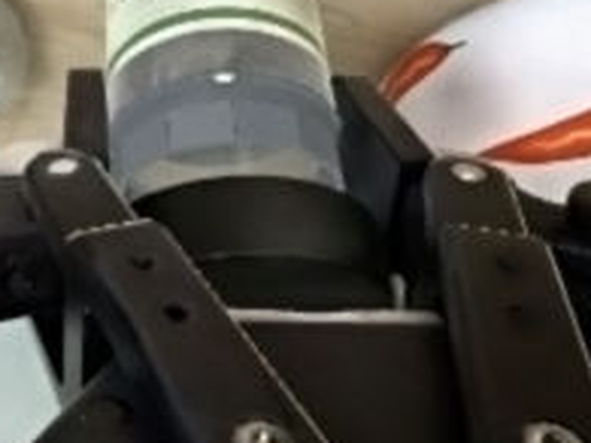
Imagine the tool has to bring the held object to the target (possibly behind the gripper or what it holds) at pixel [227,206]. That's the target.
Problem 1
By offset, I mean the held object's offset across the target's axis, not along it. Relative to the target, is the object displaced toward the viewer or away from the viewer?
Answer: Toward the viewer
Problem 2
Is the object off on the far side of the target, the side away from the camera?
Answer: No
